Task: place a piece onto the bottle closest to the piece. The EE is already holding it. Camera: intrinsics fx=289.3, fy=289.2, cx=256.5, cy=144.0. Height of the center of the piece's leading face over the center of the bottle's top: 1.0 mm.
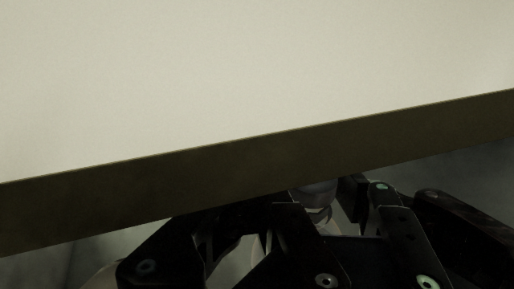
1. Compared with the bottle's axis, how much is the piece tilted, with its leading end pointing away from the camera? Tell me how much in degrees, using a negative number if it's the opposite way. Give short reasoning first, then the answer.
If it were straight, the piece would be seen about 44° from end-on
It's seen about 48° from end-on
Its tail end leans 48 - 44 = 4° farther from the camera, so its leading end points closer to the camera
Final answer: -4
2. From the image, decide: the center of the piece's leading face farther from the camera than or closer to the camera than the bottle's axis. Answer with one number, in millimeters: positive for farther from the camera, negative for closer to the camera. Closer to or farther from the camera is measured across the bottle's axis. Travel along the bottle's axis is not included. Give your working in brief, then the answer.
Leading end at [309, 190], bottle at [309, 199]
Gap along the axis ≈ 1.0 mm
Pushed straight on, it lands at [309, 192]
Its miss has a component of 6.9 px farther from the camera
Scale that way ≈ 1.34 px/mm
Offset = 6.9 / 1.34 = 5.1 mm
Final answer: 5.1
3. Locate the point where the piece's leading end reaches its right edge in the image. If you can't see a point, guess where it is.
[335, 195]
